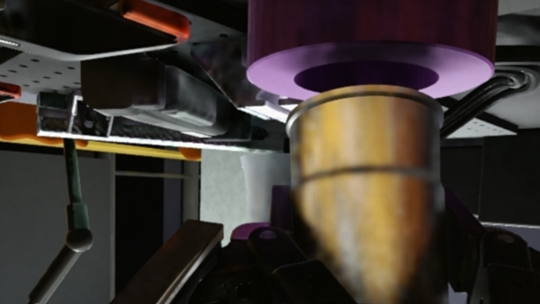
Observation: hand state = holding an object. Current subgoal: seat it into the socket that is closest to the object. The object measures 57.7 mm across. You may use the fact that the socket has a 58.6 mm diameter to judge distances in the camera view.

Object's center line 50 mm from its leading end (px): (365,256)
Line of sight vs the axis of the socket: 76°
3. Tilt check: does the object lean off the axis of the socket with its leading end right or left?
Left
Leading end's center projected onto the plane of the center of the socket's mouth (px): (364,69)
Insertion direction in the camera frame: [0.03, -1.00, -0.07]
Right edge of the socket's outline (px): (438,80)
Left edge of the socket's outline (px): (294,82)
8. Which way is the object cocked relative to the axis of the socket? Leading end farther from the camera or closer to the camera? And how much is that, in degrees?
Farther, 16°
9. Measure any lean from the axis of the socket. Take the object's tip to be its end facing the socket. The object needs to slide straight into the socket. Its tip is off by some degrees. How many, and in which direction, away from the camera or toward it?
16 degrees, away from the camera.
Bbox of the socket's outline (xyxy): [293, 60, 439, 96]
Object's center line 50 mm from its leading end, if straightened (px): (356,256)
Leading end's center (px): (362,124)
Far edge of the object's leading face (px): (362,152)
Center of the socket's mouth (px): (364,81)
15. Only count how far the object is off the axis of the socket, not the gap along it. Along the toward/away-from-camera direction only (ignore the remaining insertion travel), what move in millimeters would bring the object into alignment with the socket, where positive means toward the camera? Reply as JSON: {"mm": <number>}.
{"mm": -18.1}
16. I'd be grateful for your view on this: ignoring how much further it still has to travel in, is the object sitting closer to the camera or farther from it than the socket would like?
closer
